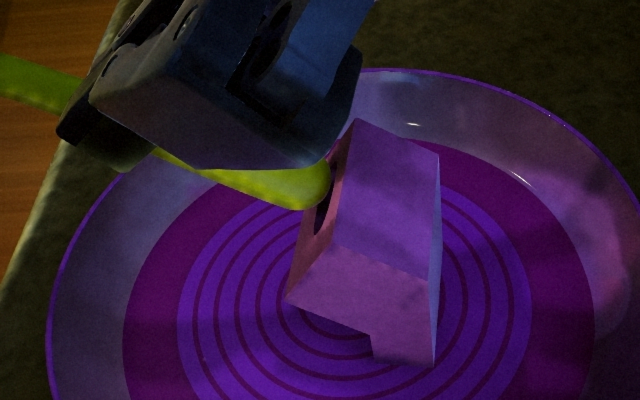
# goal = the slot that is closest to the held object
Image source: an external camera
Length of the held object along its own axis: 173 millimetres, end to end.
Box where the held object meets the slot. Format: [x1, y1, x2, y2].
[220, 80, 400, 260]
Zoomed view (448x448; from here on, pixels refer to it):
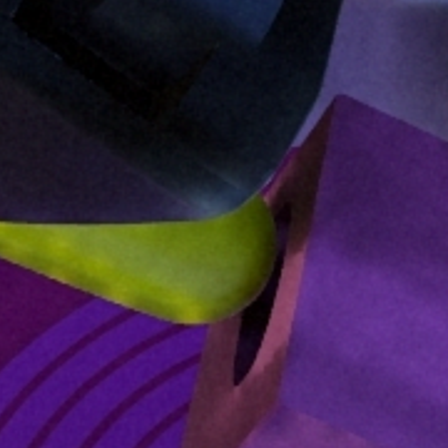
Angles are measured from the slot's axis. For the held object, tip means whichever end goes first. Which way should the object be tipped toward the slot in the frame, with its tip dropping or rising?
dropping
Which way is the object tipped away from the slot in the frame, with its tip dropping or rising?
rising
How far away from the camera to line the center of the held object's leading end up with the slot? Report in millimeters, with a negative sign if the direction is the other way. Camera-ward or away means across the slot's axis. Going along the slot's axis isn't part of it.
0.8
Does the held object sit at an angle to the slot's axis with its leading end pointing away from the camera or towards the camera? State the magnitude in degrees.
Towards, 6 degrees
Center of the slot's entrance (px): (262, 291)
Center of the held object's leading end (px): (273, 265)
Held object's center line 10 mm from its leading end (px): (190, 236)
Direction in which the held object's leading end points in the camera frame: [0.94, 0.32, 0.12]
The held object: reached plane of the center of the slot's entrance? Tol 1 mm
Yes
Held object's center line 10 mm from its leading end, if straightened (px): (193, 230)
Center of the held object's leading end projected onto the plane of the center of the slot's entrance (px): (275, 265)
